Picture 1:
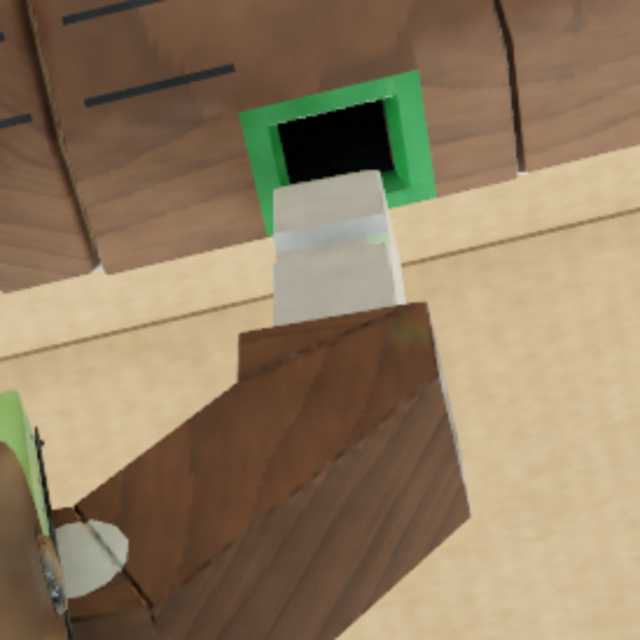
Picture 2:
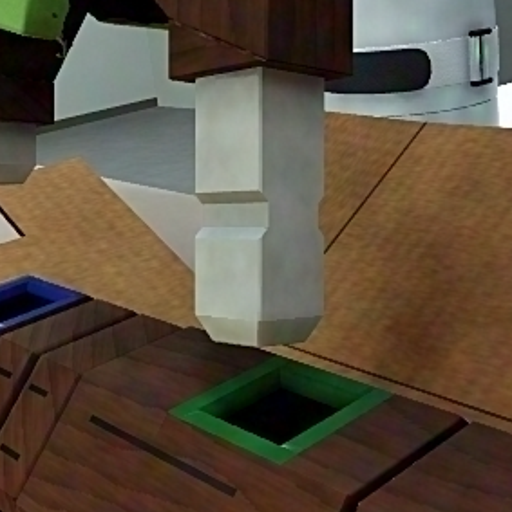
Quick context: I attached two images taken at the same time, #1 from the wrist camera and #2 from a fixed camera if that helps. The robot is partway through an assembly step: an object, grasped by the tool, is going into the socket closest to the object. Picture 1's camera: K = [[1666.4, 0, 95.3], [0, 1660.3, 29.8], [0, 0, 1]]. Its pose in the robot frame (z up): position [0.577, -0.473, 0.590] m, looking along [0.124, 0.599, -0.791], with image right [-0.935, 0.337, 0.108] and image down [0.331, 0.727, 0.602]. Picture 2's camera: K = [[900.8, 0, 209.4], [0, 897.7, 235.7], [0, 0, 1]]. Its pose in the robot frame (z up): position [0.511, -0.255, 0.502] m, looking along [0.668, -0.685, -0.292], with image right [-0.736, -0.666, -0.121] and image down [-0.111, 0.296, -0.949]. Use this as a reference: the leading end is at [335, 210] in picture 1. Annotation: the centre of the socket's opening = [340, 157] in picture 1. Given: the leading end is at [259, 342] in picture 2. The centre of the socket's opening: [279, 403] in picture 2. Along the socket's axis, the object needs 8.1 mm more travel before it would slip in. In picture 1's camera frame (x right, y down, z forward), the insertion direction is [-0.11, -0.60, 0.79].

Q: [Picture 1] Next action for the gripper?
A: Swing the object's tail end 7° to the right and 17° away from the viewer, pivoting on its leading end. Turn it 2° clockwise, as seen from its tail end. Shift the object 2 mm to the right. Then push it straight in.
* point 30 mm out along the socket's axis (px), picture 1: [404, 347]
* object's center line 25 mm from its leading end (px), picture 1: [344, 332]
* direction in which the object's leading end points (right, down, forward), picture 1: [0.10, -0.39, 0.91]
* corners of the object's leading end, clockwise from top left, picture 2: [204, 341], [258, 335], [314, 342], [259, 349]
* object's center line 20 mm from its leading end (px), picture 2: [259, 187]
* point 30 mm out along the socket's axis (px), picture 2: [254, 179]
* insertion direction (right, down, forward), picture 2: [0.12, 0.95, 0.29]
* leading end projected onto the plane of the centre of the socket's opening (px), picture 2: [265, 398]
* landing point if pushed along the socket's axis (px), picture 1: [320, 163]
